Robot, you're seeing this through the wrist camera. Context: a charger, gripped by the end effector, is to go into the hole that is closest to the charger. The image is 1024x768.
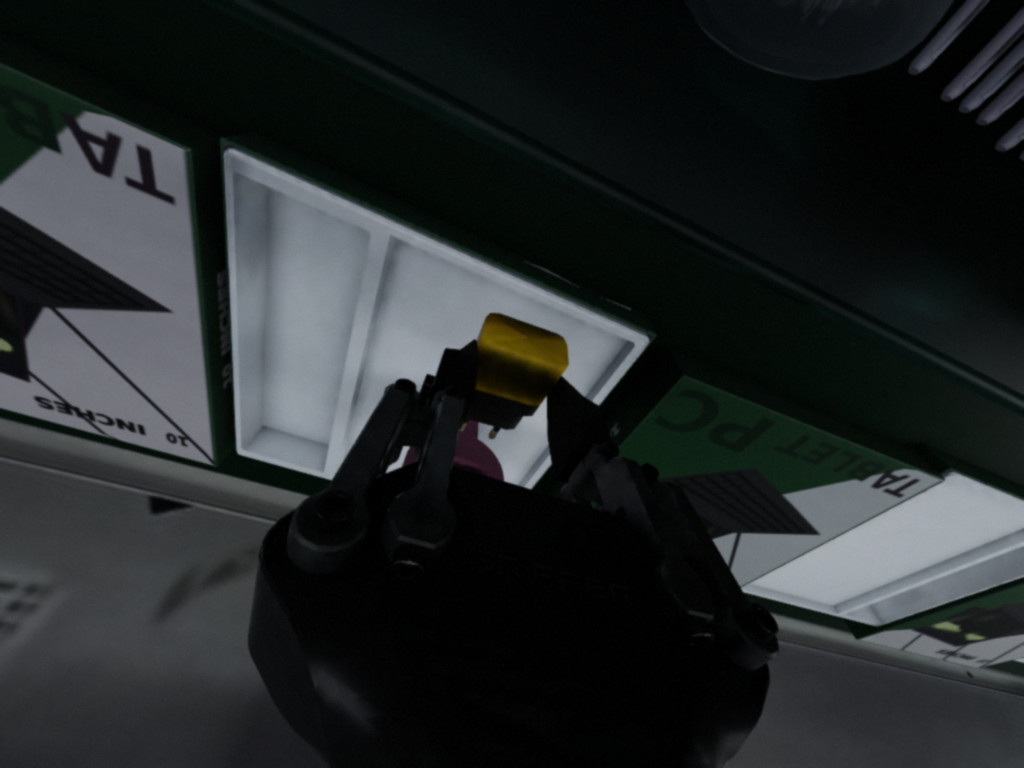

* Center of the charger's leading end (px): (475, 433)
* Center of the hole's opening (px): (456, 469)
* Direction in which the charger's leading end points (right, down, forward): [-0.36, 0.62, 0.69]
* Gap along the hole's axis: 30.5 mm
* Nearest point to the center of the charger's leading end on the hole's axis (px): (473, 437)
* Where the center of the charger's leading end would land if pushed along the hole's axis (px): (458, 465)

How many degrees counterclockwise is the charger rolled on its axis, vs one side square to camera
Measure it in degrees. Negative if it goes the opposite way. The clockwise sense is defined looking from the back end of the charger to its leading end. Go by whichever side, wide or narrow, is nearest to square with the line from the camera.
+17

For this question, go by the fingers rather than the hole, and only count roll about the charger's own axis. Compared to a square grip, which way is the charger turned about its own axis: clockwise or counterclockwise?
Counterclockwise

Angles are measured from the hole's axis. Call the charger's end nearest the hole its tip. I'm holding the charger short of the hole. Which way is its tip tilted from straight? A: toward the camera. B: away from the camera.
B

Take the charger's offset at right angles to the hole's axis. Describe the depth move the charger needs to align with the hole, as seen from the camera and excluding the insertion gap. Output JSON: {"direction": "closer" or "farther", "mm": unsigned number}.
{"direction": "closer", "mm": 2.9}

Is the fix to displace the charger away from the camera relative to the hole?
No
